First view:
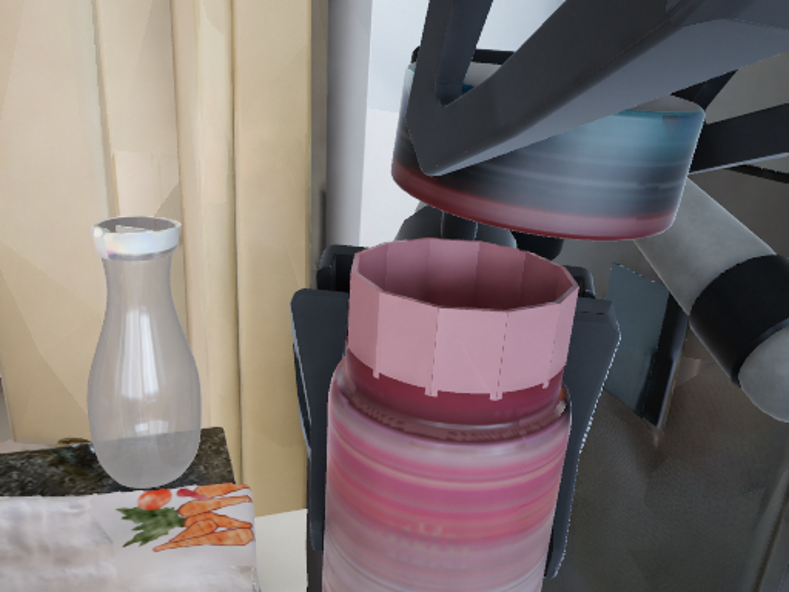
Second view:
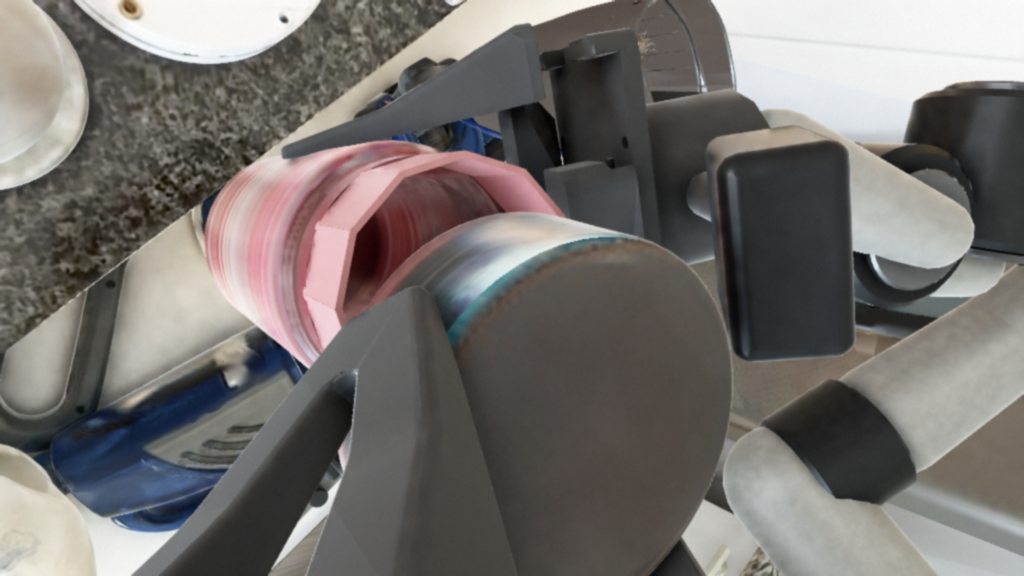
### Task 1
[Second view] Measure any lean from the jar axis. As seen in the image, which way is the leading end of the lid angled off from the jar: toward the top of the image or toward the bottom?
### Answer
top
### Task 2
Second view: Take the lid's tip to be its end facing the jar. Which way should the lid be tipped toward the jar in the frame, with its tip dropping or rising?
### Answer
dropping
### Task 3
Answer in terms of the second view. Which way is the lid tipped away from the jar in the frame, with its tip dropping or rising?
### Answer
rising
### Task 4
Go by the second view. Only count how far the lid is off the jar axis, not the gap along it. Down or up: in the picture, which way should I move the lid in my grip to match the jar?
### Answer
up
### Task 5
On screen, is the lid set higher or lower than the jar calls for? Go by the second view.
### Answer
lower
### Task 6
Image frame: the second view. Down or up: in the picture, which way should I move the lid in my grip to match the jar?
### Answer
up
